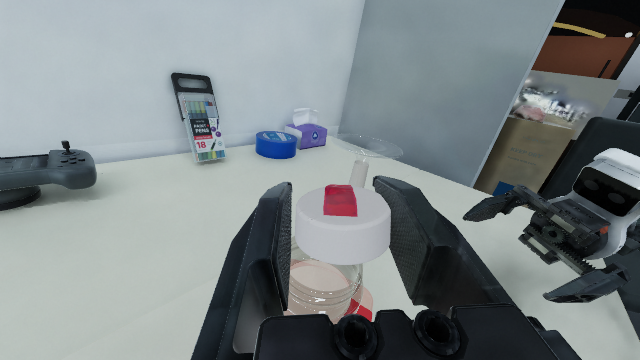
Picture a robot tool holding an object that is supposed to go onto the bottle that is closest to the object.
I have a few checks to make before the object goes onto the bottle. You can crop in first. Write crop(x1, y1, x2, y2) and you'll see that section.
crop(230, 130, 460, 360)
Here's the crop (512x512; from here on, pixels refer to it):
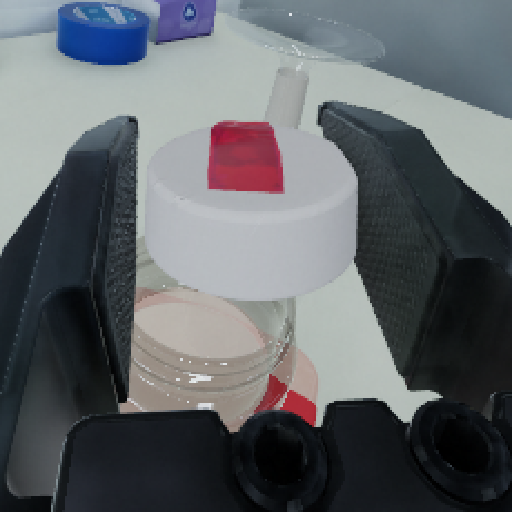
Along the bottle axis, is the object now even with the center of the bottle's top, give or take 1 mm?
no
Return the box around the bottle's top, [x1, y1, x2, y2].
[111, 223, 297, 365]
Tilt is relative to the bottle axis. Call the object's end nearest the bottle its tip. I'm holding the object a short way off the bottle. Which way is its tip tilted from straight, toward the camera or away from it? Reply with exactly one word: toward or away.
toward
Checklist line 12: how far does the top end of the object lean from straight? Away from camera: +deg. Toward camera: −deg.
2°
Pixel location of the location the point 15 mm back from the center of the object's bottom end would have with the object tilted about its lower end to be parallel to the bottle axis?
(265, 161)
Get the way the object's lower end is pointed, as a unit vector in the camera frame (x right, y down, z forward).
[0.02, 0.93, 0.35]
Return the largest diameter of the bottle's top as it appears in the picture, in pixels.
190 px
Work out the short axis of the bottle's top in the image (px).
135 px
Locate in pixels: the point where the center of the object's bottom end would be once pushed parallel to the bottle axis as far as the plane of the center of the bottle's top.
(240, 267)
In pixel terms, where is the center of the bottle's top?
(205, 283)
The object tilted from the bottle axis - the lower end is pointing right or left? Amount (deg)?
right, 11°
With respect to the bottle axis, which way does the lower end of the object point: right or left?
right
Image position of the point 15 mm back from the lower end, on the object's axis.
(250, 158)
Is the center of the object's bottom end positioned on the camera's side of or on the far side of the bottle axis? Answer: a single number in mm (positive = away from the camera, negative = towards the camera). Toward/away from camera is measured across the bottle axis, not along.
6.8
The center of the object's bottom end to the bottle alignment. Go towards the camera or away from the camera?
towards
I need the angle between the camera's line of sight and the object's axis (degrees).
56°
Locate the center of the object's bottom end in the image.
(249, 228)
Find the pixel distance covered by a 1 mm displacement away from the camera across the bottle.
3.8
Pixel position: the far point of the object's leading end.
(259, 178)
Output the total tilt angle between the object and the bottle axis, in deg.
11°
